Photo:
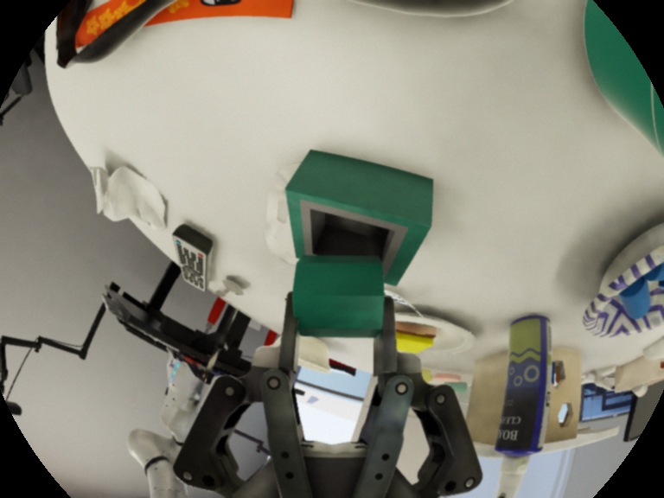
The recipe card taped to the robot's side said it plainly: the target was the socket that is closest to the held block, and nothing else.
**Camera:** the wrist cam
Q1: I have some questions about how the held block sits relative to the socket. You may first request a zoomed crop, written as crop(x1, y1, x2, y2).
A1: crop(190, 140, 420, 370)
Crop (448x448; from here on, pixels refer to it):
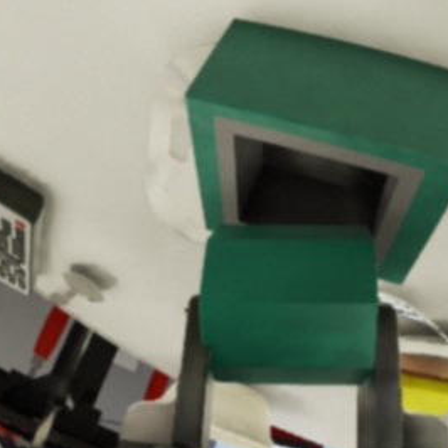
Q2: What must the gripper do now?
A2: Tilt the held block's back end 14 degrees left and 3 degrees to the far side, pivoting on its leading end. Turn it 5 degrees clockwise, as seen from its back end. Move the held block 0.5 mm right and 11.9 mm to the near side. Then push it straight in.
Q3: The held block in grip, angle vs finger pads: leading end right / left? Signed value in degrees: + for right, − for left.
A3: 0
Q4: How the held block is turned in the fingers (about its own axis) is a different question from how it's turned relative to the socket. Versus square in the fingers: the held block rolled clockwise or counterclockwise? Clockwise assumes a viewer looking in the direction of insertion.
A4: counterclockwise
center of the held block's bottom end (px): [293, 240]
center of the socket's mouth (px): [308, 202]
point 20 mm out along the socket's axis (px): [286, 266]
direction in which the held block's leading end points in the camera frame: [0.05, -0.83, 0.56]
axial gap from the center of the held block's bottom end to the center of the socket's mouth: 5.8 mm
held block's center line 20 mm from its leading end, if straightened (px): [272, 303]
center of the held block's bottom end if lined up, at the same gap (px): [302, 220]
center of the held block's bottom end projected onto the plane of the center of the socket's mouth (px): [299, 223]
